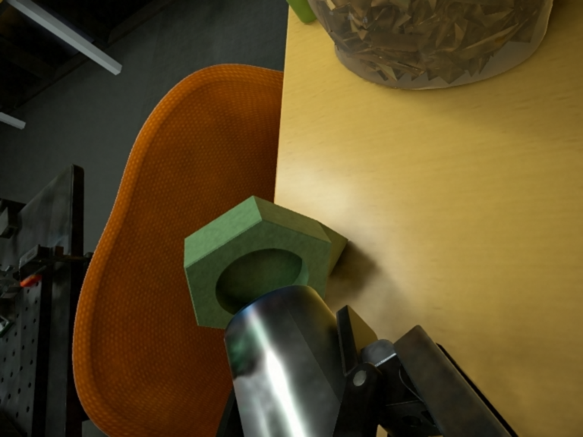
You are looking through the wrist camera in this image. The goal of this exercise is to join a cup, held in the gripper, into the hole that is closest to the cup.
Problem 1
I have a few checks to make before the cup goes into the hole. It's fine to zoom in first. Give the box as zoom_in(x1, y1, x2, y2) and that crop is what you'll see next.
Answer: zoom_in(40, 127, 350, 437)
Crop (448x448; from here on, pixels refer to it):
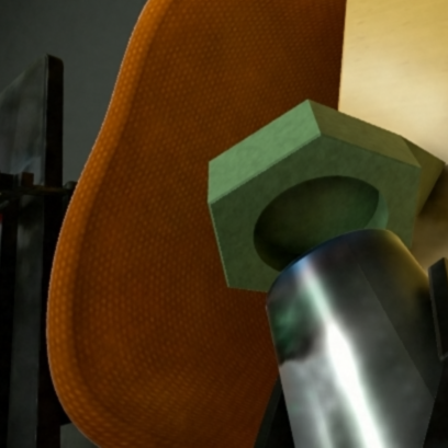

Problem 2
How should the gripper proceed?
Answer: Swing the cup's rear end 8.6° left and 12.9° closer to the camera, pivoting on its leading end. Then guide it straight in.

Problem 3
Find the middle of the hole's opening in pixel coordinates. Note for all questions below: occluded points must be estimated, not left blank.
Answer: (323, 229)

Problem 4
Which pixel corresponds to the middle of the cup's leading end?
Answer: (334, 271)

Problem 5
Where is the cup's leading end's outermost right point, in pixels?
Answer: (396, 240)

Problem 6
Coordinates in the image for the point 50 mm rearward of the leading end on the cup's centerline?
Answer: (401, 416)

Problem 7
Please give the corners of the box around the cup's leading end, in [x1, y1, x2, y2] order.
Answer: [264, 225, 396, 313]

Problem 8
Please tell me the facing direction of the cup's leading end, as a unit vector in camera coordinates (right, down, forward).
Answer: [-0.44, -0.65, 0.62]

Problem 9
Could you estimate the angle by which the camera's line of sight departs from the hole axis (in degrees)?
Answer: 47.3°

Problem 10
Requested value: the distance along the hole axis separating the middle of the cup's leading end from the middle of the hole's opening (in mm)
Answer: 21.3 mm

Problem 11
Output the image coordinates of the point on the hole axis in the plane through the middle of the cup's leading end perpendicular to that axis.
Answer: (335, 271)

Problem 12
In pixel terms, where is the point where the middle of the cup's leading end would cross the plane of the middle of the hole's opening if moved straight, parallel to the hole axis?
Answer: (322, 230)
